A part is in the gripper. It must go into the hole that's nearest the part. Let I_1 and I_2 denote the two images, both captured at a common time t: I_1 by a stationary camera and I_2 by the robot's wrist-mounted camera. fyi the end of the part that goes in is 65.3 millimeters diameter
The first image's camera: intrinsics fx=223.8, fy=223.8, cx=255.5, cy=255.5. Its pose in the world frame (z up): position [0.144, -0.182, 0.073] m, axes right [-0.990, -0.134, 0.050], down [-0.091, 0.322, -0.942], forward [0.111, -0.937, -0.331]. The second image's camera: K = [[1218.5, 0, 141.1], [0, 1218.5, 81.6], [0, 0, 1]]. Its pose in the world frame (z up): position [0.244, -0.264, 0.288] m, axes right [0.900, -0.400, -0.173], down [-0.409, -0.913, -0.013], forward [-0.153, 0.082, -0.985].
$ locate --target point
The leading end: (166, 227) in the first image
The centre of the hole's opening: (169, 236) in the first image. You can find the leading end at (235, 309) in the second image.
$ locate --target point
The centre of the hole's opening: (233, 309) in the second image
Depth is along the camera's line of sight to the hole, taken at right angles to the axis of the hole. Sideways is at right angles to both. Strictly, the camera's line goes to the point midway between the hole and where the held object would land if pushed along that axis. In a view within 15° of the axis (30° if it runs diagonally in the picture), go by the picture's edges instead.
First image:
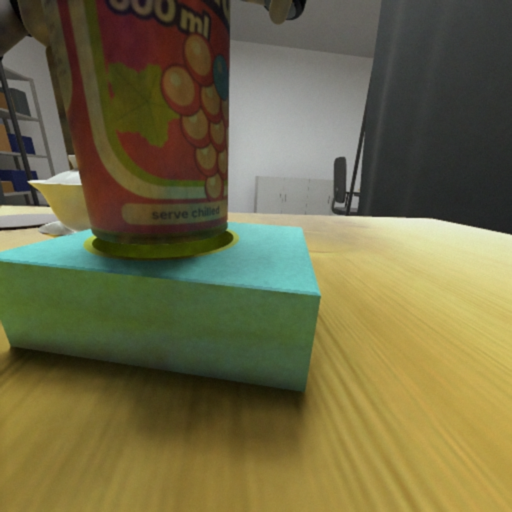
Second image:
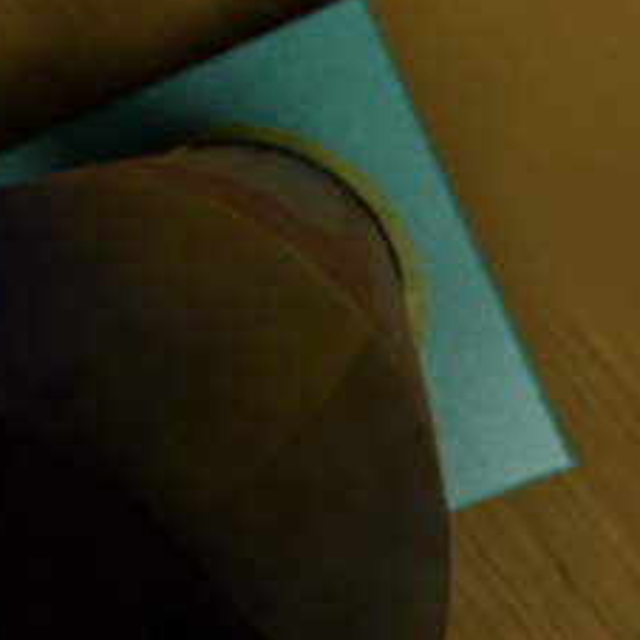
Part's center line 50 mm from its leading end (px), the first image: (156, 119)
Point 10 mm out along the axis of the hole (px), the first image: (168, 217)
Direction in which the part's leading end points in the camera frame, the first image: [-0.05, 0.94, 0.35]
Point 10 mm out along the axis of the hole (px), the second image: (228, 318)
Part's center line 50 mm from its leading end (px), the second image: (202, 358)
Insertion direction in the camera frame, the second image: [0.17, 0.01, 0.98]
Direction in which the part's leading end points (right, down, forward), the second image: [0.18, 0.03, 0.98]
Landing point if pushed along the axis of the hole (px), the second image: (237, 305)
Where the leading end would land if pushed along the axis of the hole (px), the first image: (167, 236)
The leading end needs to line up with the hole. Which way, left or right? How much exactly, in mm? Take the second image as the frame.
Left, 0.9 mm
